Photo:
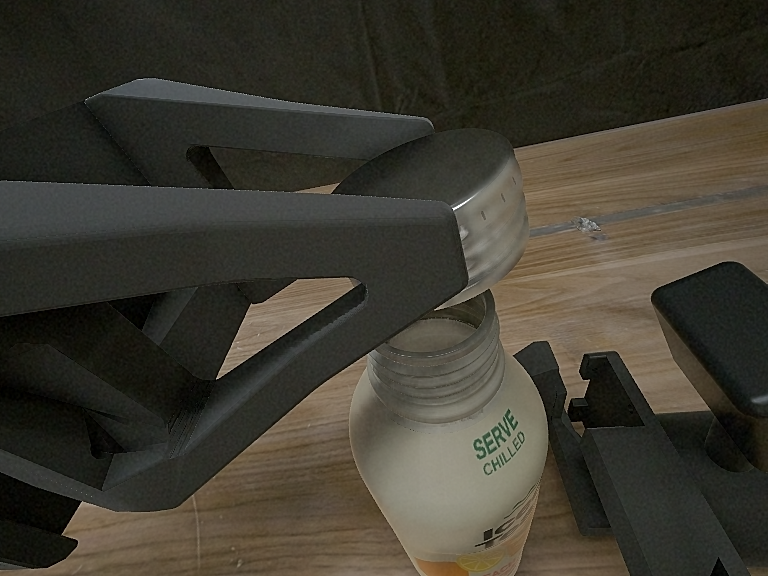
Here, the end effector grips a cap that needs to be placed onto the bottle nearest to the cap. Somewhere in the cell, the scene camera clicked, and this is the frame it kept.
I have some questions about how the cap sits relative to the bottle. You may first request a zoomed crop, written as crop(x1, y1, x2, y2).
crop(290, 120, 650, 480)
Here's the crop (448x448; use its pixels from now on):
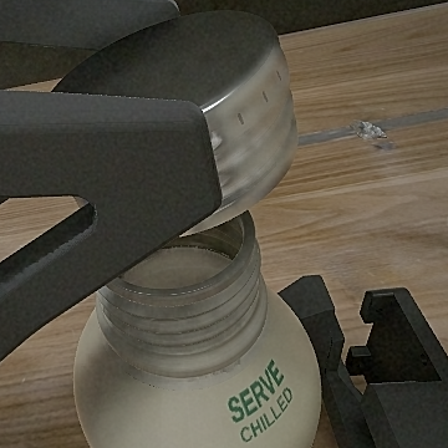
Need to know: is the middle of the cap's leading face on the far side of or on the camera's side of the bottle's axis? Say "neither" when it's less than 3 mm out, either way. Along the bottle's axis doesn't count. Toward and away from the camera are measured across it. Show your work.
Lower end at (178, 156), bottle at (167, 229)
Gap along the axis ≈ 16.2 mm
Pushed straight on, it lands at (186, 224)
Its miss has a component of 2.4 px away from the camera
Scale that way ≈ 3.47 px/mm
Offset = 2.4 / 3.47 = 0.7 mm
So: neither
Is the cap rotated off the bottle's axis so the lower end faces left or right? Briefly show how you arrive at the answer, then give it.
Lower end at (178, 156)
10 mm back along its center line: (160, 107)
If it were straight, that would be at (172, 104)
The difference has a component of 11.9 px left
At about 6.35 px/mm, that's 11.9 / 6.35 = 1.9 mm
Its top leans asin(1.9 / 10) = 11° that way, so its lower end points right
So: right
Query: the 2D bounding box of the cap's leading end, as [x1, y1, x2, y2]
[78, 93, 298, 240]
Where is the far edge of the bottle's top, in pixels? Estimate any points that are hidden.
(162, 178)
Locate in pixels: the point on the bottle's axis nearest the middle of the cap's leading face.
(157, 162)
